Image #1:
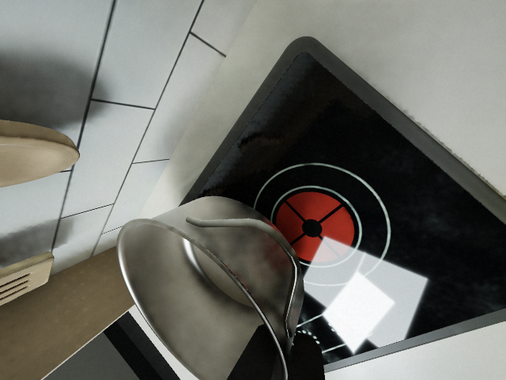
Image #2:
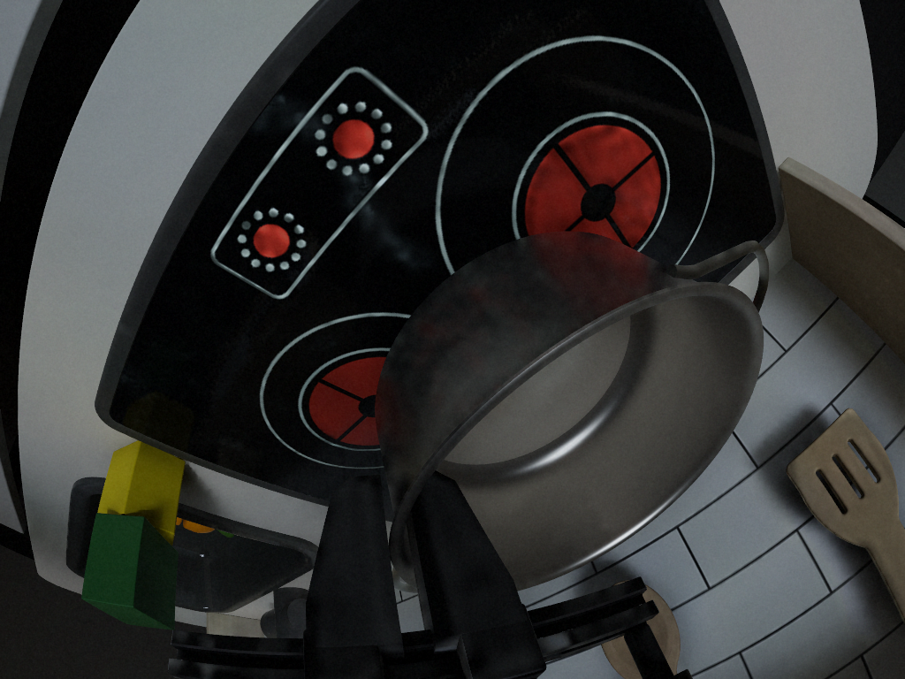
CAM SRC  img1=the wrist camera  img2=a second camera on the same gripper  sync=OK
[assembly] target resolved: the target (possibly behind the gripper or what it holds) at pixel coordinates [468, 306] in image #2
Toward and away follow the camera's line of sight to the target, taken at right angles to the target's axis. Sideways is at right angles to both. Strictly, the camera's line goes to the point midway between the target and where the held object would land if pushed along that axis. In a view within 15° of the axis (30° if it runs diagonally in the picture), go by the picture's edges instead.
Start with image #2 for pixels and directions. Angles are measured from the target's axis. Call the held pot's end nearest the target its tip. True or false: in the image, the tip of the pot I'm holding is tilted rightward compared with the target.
False
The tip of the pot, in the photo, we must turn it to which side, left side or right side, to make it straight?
right
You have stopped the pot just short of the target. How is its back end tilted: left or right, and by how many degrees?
Right, 8°
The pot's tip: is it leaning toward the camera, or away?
away
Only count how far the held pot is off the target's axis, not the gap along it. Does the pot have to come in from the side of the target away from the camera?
Yes
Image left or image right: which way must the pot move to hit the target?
Image left
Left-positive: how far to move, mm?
7.6 mm
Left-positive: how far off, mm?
-7.6 mm
